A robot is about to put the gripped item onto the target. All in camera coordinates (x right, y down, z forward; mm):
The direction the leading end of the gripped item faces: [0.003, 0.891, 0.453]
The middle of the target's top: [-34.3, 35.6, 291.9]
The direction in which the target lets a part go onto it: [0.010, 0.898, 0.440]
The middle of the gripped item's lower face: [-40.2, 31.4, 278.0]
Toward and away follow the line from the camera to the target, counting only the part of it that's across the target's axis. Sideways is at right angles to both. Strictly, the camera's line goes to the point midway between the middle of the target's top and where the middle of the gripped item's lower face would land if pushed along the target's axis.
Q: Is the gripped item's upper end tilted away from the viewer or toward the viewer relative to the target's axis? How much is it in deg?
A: toward, 1 degree

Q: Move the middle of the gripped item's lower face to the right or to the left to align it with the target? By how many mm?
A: right, 7 mm

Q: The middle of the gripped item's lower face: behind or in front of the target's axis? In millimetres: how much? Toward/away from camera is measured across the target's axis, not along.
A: in front, 10 mm

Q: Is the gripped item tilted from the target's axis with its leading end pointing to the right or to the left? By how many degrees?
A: 0 degrees
